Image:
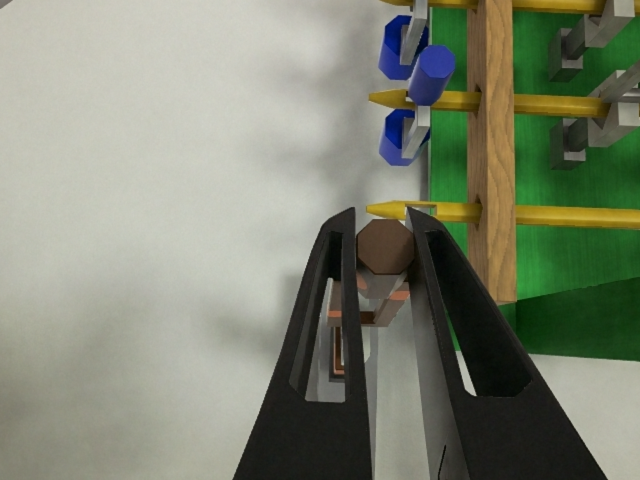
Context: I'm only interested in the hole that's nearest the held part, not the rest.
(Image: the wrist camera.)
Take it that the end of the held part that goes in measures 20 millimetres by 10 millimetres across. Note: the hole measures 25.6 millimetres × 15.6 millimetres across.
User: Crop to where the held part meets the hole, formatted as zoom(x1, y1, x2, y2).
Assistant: zoom(280, 290, 400, 410)
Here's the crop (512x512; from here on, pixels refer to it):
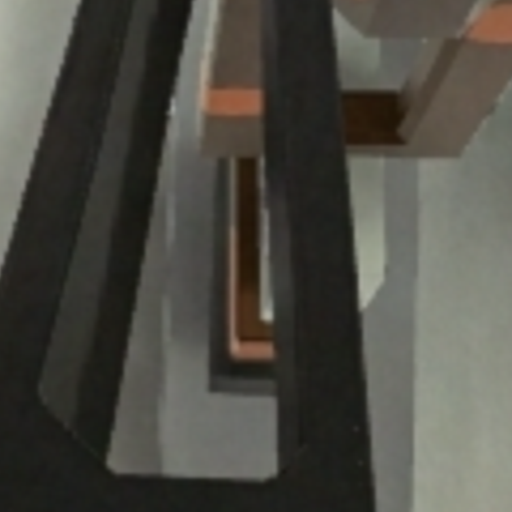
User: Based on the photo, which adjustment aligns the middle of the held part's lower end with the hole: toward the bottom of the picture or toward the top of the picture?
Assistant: down
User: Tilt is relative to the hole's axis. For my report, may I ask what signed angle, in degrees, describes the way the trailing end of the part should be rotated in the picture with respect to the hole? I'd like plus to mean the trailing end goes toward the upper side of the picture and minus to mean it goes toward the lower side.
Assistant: -10°
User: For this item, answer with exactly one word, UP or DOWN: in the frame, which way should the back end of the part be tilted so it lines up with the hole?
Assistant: DOWN
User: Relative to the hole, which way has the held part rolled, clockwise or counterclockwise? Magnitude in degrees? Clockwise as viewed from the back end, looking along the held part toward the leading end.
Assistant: 2 degrees counterclockwise
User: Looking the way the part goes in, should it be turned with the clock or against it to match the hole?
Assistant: With it
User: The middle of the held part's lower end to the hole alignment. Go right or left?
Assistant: right
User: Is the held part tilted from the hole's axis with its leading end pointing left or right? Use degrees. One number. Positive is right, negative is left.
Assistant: -1
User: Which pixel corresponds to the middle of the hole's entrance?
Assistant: (287, 269)
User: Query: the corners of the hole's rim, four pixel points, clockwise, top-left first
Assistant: (217, 140), (366, 147), (359, 400), (206, 393)
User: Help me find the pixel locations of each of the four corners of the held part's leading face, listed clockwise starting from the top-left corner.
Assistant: (228, 154), (329, 155), (332, 361), (229, 360)
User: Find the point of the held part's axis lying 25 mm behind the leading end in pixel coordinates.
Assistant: (297, 211)
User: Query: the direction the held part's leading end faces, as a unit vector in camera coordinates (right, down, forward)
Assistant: [-0.02, 0.34, 0.94]
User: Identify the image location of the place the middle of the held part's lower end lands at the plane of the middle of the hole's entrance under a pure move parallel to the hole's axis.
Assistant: (272, 254)
